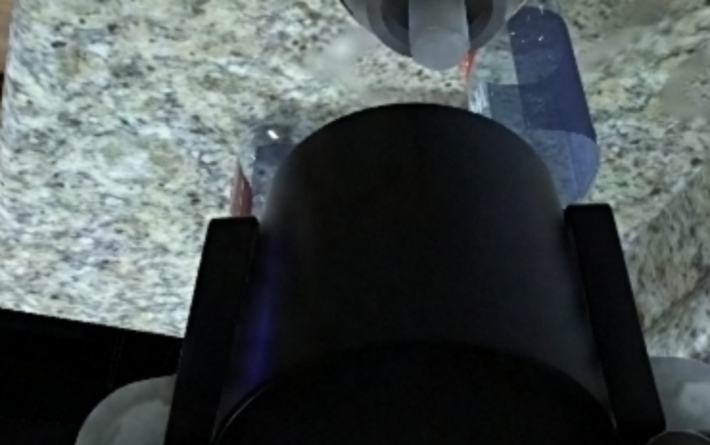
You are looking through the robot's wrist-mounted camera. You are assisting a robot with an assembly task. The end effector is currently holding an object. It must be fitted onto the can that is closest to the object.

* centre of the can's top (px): [440, 52]
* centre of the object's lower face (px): [413, 225]
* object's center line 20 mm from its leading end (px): [414, 313]
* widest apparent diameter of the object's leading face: 298 px
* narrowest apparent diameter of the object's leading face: 227 px
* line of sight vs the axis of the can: 41°
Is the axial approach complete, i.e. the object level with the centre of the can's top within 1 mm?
no
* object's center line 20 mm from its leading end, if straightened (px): [416, 330]
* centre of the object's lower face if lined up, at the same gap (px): [451, 194]
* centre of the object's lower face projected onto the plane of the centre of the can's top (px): [408, 82]
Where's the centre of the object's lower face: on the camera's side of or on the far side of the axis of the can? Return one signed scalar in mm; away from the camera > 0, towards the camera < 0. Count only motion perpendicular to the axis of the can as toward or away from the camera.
+8
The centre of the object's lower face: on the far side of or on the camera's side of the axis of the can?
far side
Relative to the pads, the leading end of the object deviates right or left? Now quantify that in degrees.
0°
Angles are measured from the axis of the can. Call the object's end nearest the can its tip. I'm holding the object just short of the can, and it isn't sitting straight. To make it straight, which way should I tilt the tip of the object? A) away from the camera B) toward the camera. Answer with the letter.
B
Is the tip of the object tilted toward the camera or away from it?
away
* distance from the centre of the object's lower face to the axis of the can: 10 mm
